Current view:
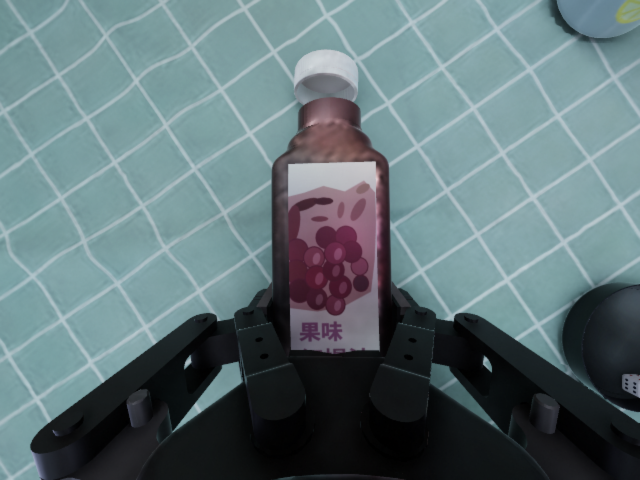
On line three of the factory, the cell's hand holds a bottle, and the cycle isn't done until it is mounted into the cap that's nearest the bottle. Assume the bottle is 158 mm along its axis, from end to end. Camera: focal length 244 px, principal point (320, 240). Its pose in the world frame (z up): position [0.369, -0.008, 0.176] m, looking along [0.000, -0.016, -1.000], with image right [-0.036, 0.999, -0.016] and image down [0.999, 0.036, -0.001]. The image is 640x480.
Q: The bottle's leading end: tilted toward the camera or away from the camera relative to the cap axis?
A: away
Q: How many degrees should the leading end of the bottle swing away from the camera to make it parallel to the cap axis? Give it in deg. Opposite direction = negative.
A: -2
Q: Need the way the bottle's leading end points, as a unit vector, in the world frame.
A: [-1.00, -0.05, -0.04]
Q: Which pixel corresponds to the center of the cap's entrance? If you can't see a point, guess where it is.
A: (325, 94)
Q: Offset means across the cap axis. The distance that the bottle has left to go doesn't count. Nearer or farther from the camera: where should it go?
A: farther
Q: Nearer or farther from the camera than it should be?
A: nearer
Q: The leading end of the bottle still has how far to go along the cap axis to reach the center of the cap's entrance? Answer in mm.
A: 22 mm
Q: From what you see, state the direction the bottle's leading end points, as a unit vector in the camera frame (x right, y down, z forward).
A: [-0.02, -1.00, 0.04]
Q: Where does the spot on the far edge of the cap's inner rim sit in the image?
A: (325, 109)
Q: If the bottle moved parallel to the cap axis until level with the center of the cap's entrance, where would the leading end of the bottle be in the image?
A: (330, 77)
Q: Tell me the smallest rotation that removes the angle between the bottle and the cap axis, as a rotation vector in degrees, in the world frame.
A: [0, 2, -3]
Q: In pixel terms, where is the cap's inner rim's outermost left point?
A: (296, 93)
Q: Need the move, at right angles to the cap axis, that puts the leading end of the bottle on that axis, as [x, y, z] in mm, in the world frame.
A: [0.0, -2.6, -16.3]
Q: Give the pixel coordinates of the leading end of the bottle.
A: (329, 116)
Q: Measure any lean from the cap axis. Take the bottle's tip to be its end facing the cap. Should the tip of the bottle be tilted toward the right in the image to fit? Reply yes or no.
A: yes
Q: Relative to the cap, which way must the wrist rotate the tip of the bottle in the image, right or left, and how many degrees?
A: Right, 3 degrees
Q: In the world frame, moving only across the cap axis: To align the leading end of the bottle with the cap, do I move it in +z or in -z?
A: -z
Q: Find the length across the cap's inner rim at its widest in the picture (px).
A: 57 px
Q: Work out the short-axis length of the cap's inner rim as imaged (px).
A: 34 px
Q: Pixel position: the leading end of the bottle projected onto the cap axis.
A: (324, 129)
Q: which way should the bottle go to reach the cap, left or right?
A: left
